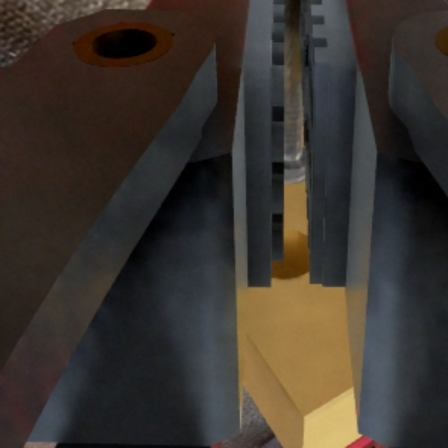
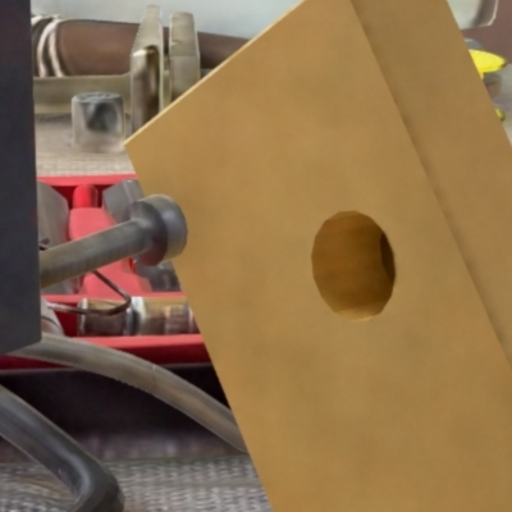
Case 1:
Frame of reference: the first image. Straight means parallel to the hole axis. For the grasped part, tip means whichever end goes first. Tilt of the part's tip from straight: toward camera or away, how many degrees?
Toward, 7°
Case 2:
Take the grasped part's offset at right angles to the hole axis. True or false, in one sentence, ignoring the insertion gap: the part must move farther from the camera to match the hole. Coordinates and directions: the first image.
True, it must move farther from the camera.
